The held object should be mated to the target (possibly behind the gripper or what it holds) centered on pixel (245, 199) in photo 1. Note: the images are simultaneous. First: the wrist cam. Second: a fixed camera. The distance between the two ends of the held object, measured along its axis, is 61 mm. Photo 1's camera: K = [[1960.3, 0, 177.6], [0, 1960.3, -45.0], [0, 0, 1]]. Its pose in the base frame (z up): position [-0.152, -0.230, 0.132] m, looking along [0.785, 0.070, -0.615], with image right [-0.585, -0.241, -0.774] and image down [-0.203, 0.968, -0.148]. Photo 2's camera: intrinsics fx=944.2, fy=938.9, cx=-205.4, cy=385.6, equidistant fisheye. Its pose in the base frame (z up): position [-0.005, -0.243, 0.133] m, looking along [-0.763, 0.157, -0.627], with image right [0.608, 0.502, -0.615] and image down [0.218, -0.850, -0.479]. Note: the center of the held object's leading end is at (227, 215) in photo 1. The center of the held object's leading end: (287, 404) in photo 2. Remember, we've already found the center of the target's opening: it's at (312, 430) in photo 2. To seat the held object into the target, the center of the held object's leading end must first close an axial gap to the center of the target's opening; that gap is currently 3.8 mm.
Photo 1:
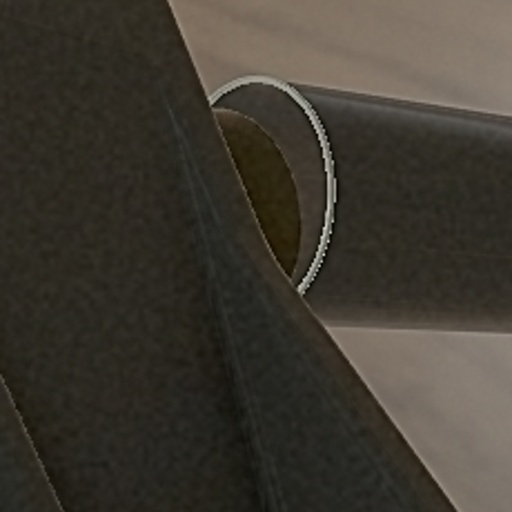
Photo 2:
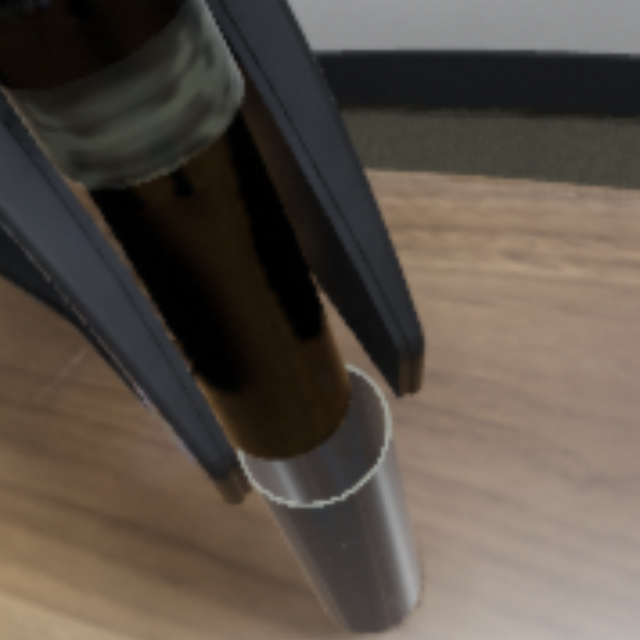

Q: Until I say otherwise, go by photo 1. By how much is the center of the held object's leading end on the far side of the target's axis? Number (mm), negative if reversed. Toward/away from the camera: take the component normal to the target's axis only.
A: -2.5
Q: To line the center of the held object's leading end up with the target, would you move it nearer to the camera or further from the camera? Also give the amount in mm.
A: Further, 2.5 mm
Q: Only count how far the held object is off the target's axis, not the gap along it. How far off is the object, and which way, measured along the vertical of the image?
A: 1.3 mm toward the bottom
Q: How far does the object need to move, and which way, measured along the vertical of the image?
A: 1.3 mm toward the top
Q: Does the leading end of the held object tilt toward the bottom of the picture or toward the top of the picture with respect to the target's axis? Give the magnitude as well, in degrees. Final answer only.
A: Up, 9°
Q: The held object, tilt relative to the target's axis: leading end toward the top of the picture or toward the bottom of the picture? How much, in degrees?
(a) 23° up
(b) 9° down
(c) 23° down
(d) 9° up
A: d
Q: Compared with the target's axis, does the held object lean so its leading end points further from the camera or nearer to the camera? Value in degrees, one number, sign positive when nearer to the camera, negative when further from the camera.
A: -4
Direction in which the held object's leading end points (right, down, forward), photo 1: [0.73, 0.00, 0.68]
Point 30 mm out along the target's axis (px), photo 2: (247, 284)
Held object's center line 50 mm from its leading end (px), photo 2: (103, 44)
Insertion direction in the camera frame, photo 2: [0.61, 0.48, 0.63]
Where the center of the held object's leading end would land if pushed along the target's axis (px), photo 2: (293, 419)
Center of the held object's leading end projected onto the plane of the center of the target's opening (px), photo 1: (265, 219)
